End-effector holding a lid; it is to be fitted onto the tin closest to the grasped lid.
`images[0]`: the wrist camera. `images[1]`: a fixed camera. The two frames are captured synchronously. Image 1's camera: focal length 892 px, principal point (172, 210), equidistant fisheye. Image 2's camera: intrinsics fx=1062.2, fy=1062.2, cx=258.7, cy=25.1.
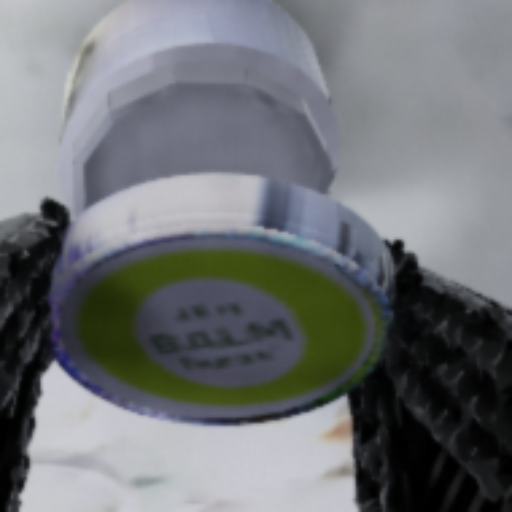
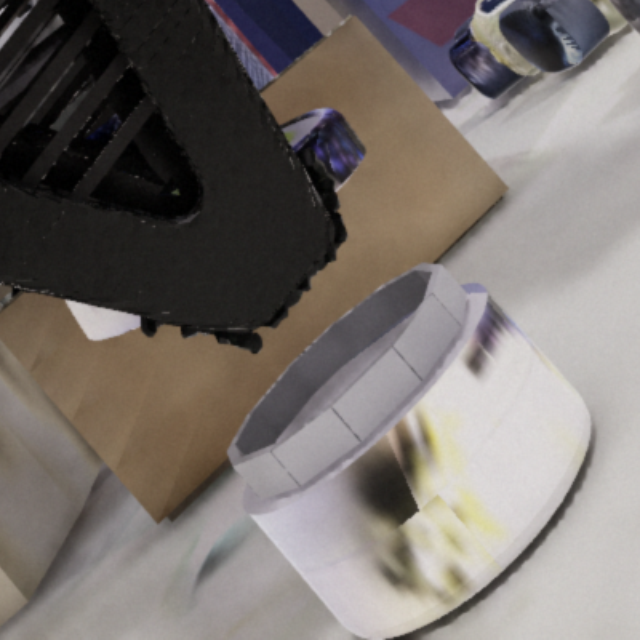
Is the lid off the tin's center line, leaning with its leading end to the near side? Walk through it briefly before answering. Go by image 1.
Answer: Leading end at (218, 295)
10 mm back along its center line: (214, 366)
If it were straight, that would be at (225, 360)
The difference has a component of 5.6 px to the far side
At about 5.68 px/mm, that's 5.6 / 5.68 = 1.0 mm
Its tail end leans asin(1.0 / 10) = 6° that way, so its leading end points to the near side
Answer: Yes
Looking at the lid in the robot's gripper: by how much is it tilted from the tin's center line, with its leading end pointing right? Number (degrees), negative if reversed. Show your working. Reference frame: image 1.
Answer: Leading end at (218, 295)
10 mm back along its center line: (214, 366)
If it were straight, that would be at (225, 360)
The difference has a component of 12.1 px left
At about 9.04 px/mm, that's 12.1 / 9.04 = 1.3 mm
Its tail end leans asin(1.3 / 10) = 7° that way, so its leading end points right
Answer: 7
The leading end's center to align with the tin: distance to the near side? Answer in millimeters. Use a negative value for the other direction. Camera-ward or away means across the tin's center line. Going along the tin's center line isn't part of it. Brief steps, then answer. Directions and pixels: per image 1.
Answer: Image 1: leading end at (218, 295), tin at (202, 191)
Image 2: leading end at (227, 239), tin at (332, 358)
Let g be the gap along the axis, d the offset away from image 1's camera, and s the offset to the right in image 1
s ≈ 0.7 mm
In image 1 it looks 12.4 mm out along the axis: 0.64 g + 0.77 d = 12.4
In image 2 it looks 19.2 mm out along the axis: 0.98 g + 0.04 d + 0.19 s = 19.2
Solving: g = 19.5 mm, d = -0.1 mm
Answer: -0.1
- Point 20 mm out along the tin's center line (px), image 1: (213, 299)
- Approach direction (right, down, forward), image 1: [-0.04, -0.65, 0.76]
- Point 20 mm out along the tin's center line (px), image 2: (226, 235)
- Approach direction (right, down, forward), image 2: [0.66, 0.75, -0.07]
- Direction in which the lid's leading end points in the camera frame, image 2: [0.55, 0.83, 0.02]
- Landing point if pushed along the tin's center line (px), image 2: (330, 358)
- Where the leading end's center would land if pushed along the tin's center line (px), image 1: (207, 190)
